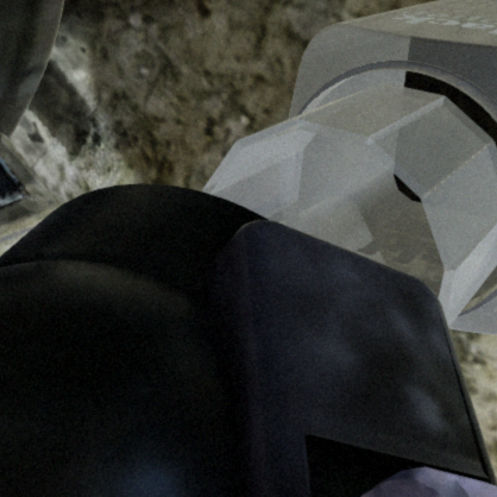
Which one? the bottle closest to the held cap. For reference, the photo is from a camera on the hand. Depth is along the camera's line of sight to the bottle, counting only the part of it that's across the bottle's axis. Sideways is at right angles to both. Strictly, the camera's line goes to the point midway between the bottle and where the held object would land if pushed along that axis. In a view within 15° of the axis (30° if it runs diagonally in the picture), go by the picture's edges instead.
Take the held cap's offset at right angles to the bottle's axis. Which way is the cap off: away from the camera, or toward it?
away
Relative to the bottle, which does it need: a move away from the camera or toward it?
toward
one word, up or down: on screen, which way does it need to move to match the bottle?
up
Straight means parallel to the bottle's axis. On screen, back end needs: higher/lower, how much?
Higher, 14°
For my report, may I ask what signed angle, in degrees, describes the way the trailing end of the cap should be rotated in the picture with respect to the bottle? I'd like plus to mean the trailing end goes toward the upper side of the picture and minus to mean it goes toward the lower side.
+14°
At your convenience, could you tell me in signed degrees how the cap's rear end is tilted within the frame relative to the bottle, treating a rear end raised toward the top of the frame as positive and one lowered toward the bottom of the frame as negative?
-14°
